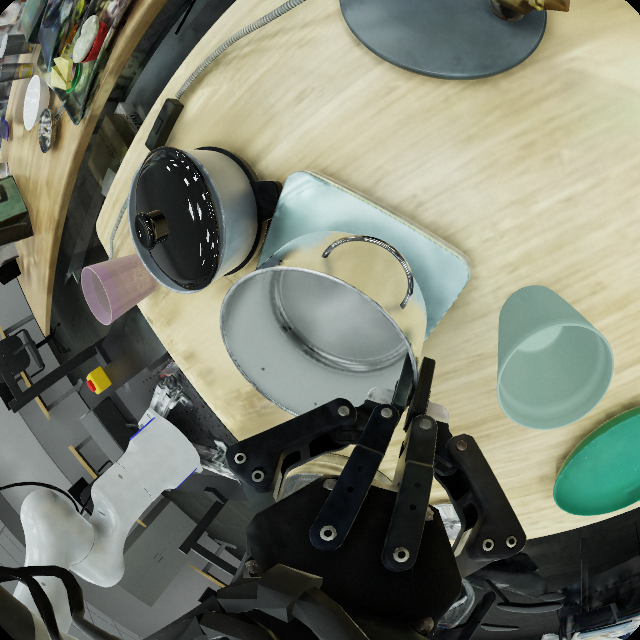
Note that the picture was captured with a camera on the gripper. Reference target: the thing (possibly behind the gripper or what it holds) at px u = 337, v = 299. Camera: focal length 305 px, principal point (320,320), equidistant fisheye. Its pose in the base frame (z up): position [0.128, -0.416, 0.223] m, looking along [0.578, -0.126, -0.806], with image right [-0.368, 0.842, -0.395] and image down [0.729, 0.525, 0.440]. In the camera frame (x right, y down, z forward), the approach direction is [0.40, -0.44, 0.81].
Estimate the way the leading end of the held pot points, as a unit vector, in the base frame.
[-0.16, -0.07, -0.98]
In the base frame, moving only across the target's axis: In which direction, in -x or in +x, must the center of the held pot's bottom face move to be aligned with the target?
+x
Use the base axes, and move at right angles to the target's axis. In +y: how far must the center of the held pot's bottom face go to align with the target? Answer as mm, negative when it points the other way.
-9.4
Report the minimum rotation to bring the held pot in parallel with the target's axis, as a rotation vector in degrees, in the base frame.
[4, -9, 0]
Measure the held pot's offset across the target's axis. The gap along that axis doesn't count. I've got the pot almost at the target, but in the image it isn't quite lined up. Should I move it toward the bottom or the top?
bottom
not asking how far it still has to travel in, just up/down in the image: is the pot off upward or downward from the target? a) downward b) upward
b
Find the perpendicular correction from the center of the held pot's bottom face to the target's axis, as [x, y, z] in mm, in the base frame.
[10.1, -9.4, 0.0]
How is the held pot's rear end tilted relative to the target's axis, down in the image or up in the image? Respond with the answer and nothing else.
Down
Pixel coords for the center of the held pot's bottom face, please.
(343,306)
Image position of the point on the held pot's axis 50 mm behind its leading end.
(314,356)
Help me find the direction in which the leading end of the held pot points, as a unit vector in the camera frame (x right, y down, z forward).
[0.39, -0.59, 0.71]
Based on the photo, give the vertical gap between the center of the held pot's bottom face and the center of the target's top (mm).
21.1 mm
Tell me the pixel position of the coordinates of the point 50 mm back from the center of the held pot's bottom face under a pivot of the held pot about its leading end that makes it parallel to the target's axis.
(313,343)
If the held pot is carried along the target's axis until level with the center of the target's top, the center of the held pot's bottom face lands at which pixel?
(353,295)
